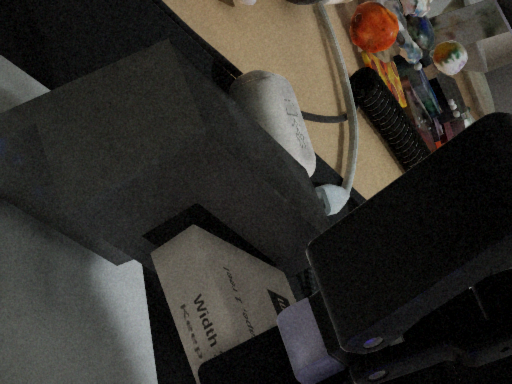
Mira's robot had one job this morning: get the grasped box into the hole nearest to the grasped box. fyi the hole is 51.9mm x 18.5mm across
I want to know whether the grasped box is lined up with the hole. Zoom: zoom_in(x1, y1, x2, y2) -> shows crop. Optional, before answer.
zoom_in(70, 110, 340, 380)
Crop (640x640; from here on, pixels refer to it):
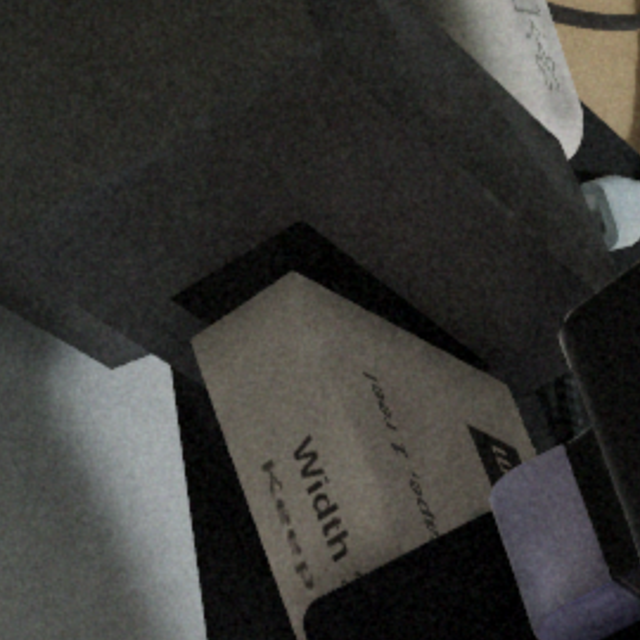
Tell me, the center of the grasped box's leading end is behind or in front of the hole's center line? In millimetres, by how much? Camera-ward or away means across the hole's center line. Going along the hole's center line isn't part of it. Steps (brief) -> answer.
Leading end at (355,361), hole at (339,334)
Gap along the axis ≈ 2.7 mm
Pushed straight in, it lands at (348,343)
Its miss has a component of 11.5 px away from the viewer
Scale that way ≈ 4.14 px/mm
Offset = 11.5 / 4.14 = 2.8 mm
Final answer: Behind, 2.8 mm
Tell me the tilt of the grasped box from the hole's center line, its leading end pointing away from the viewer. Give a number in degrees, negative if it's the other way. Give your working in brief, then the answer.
Leading end at (355,361)
20 mm back along its center line: (407,497)
If it were straight, that would be at (407,497)
The difference has a component of 0.5 px away from the viewer
At about 3.87 px/mm, that's 0.5 / 3.87 = 0.1 mm
Its back end leans asin(0.1 / 20) = 0° that way
Final answer: 0
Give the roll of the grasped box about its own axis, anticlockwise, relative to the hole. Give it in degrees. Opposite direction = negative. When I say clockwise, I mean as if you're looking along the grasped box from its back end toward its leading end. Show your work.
Across its leading end, its midline runs from (305,394) to (405,328)
Matched to the hole, that would run from (301,392) to (408,330)
So it's rolled about 6° anticlockwise
Final answer: 6
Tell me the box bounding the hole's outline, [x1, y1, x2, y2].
[169, 218, 493, 437]
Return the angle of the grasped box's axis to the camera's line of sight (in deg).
60°
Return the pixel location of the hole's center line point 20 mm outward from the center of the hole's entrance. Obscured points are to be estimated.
(391,470)
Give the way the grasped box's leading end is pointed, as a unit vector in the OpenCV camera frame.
[-0.33, -0.78, 0.53]
